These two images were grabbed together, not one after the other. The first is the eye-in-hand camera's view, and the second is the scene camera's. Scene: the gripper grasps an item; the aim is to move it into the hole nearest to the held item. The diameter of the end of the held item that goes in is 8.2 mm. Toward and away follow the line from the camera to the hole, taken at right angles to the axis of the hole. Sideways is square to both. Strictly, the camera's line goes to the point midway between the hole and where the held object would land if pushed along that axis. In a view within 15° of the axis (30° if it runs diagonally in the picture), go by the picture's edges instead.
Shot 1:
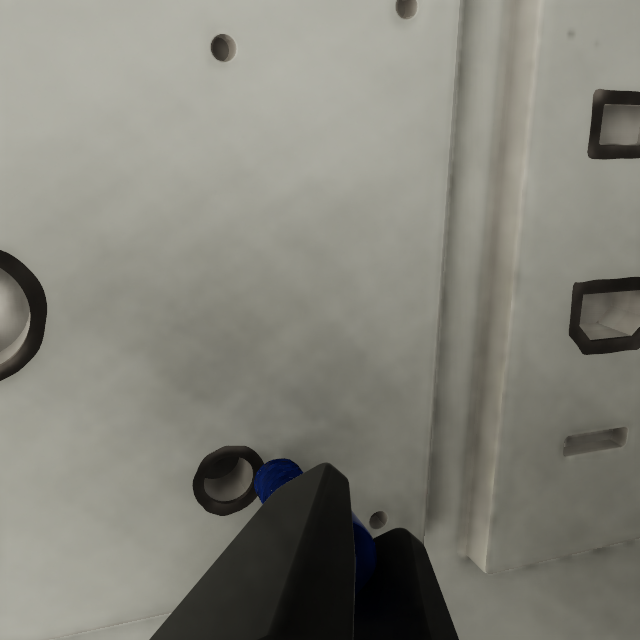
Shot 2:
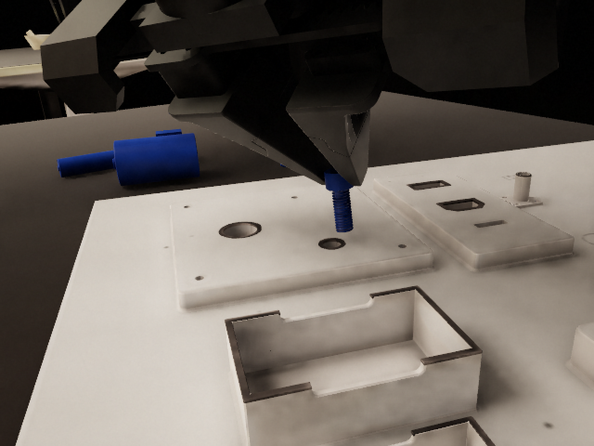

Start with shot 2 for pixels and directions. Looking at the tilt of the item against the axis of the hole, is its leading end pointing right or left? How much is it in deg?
Right, 5°

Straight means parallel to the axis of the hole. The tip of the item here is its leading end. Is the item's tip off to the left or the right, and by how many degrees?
The right, 5°

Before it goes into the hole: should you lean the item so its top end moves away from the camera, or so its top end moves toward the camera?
toward

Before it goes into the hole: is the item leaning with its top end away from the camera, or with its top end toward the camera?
away

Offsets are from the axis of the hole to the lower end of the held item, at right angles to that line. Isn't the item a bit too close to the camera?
No

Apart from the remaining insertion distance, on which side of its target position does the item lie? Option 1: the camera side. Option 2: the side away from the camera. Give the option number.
2

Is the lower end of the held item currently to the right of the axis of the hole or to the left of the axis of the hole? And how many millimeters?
Right, 6.0 mm
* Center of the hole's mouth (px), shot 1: [229, 480]
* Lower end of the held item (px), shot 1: [277, 479]
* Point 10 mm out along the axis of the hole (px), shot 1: [245, 509]
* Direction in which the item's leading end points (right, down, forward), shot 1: [-0.31, -0.19, 0.93]
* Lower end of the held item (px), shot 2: [344, 229]
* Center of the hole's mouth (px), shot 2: [331, 243]
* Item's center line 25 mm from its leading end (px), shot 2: [339, 177]
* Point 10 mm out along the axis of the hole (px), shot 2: [331, 223]
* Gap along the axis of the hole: 5.4 mm
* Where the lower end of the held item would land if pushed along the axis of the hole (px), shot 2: [344, 240]
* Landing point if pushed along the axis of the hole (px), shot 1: [268, 465]
